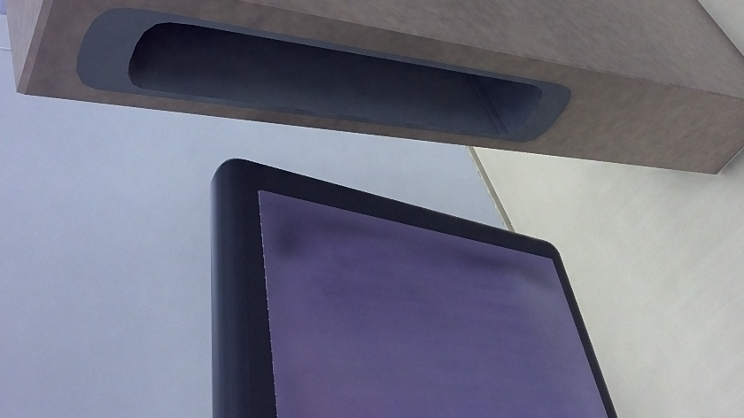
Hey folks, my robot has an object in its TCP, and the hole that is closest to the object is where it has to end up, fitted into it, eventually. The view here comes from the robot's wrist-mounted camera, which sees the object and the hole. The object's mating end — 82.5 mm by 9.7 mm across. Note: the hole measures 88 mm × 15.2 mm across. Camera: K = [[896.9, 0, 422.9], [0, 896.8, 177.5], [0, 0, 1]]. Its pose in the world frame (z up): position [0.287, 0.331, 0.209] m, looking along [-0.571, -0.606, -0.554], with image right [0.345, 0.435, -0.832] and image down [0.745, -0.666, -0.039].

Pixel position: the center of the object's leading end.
(397, 210)
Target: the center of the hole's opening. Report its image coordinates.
(362, 87)
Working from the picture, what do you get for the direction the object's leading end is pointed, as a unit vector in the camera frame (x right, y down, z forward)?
[-0.17, -0.72, 0.68]
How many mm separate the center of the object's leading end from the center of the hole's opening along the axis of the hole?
9.7 mm
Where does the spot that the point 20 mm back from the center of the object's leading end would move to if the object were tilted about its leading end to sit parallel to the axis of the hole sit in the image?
(430, 287)
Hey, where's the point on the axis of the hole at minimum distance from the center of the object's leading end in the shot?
(378, 122)
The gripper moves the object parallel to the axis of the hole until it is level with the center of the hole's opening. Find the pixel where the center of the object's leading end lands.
(383, 176)
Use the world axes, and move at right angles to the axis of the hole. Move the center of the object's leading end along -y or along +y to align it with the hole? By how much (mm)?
24.7 mm +y
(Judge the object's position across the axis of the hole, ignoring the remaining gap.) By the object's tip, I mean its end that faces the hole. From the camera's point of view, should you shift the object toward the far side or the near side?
The near side
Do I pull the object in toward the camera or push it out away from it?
Pull it in toward the camera, 29.5 mm.
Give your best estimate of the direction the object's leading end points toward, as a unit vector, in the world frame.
[-0.98, -0.01, -0.20]
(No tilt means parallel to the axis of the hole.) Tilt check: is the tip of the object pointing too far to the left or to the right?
right
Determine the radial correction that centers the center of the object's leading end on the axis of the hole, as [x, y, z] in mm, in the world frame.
[0.0, 24.7, 16.5]
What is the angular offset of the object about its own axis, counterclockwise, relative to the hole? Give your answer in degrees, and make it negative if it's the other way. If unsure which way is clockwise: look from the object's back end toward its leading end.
-2
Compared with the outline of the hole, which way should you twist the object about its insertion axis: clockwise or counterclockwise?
Twist it counterclockwise.
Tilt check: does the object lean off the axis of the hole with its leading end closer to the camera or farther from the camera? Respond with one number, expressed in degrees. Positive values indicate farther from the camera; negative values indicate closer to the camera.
+8
